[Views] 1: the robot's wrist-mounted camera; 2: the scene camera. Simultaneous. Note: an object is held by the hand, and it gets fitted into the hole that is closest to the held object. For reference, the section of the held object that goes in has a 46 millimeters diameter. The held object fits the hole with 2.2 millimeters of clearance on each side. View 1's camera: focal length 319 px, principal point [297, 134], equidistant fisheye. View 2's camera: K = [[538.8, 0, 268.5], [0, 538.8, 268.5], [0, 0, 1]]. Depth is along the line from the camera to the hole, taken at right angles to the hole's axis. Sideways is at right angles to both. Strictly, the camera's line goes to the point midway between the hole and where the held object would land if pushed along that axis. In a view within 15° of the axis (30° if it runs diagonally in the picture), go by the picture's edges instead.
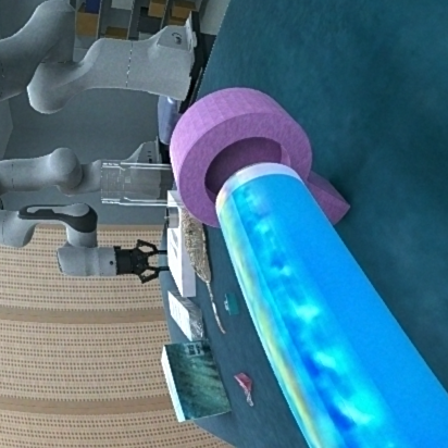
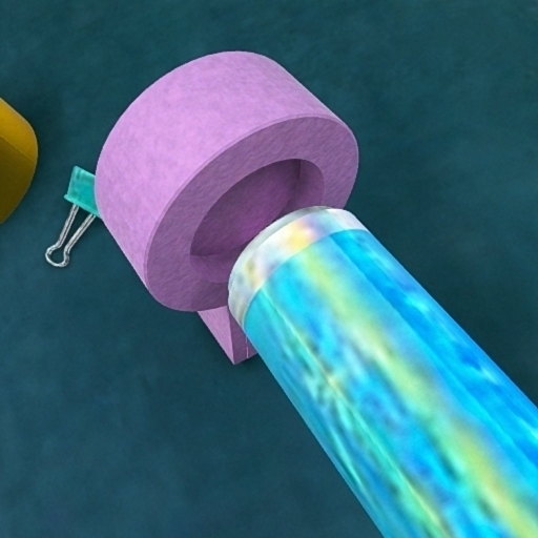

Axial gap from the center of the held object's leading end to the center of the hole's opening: 14.9 mm
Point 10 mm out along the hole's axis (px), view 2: [278, 246]
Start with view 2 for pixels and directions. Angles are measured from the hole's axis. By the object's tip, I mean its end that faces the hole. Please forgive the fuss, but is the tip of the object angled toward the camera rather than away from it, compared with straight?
No
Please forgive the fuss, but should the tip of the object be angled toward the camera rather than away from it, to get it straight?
Yes
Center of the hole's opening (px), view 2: [260, 225]
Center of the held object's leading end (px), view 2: [286, 257]
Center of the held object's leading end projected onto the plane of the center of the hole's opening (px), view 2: [259, 225]
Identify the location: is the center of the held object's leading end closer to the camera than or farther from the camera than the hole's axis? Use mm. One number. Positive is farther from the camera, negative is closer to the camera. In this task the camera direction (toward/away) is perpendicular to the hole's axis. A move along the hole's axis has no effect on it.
-0.5
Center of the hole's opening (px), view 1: [249, 177]
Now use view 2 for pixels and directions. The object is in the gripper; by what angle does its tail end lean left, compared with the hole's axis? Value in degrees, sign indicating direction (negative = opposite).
1
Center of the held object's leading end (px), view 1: [257, 194]
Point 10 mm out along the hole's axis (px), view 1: [255, 187]
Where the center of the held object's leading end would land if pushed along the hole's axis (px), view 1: [248, 177]
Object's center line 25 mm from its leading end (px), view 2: [335, 318]
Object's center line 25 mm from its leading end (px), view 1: [273, 228]
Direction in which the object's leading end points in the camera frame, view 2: [-0.53, -0.68, 0.50]
